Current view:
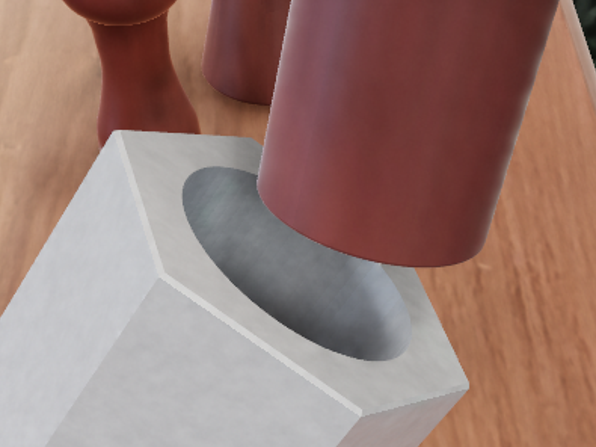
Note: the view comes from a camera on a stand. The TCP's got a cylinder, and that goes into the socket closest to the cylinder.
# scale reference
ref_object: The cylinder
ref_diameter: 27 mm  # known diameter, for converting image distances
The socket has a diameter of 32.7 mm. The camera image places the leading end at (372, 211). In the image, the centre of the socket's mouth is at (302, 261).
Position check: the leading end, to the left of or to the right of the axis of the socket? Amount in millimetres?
3.0 mm right

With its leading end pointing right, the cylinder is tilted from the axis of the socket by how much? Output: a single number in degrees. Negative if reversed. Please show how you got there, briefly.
Leading end at (372, 211)
20 mm back along its center line: (415, 38)
If it were straight, that would be at (478, 70)
The difference has a component of 70.6 px left
At about 9.6 px/mm, that's 70.6 / 9.6 = 7.4 mm
Its rear end leans asin(7.4 / 20) = 22° that way, so its leading end points right
=> 22

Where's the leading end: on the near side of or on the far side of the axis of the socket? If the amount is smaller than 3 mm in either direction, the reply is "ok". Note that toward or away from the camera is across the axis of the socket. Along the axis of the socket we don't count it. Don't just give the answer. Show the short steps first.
Leading end at (372, 211), socket at (302, 261)
Gap along the axis ≈ 11.5 mm
Pushed straight in, it lands at (317, 283)
Its miss has a component of 7.7 px to the near side
Scale that way ≈ 3.53 px/mm
Offset = 7.7 / 3.53 = 2.2 mm
=> ok
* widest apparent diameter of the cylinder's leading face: 236 px
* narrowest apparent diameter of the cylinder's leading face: 94 px
